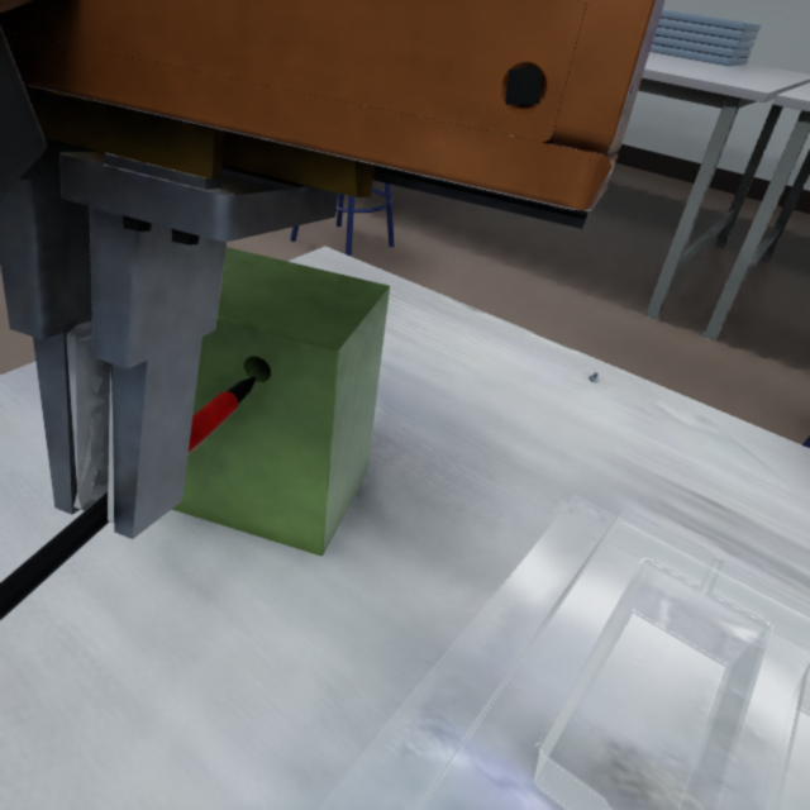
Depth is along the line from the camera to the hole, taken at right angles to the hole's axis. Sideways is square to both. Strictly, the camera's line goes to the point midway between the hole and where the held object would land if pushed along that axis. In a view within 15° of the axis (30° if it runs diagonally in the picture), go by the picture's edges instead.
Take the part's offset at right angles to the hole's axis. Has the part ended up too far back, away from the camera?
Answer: Yes

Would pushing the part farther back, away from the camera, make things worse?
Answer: Yes

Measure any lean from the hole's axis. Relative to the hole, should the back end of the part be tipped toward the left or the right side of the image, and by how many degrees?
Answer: Toward the right side, 3 degrees

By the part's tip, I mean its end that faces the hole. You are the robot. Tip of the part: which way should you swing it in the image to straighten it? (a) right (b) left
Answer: b

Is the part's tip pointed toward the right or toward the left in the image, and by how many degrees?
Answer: Toward the right, 3°
